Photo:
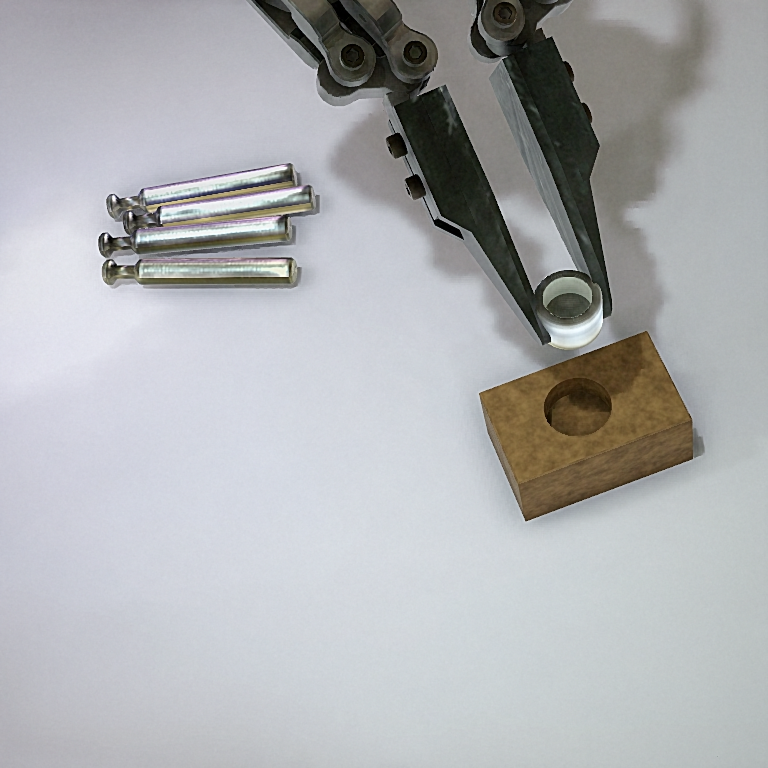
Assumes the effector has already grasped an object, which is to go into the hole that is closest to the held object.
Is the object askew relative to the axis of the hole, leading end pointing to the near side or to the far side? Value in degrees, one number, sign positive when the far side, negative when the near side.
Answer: 1
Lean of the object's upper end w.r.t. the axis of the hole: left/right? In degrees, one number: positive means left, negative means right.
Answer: -1
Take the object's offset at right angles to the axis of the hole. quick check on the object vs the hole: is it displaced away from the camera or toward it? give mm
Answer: away from the camera, 5.4 mm
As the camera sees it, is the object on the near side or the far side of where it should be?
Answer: the far side
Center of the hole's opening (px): (577, 406)
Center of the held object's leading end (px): (570, 325)
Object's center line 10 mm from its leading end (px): (567, 301)
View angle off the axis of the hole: 30 degrees
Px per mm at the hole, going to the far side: 3.7
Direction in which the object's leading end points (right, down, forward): [0.15, 0.51, 0.85]
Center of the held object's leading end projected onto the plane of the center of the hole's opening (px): (578, 386)
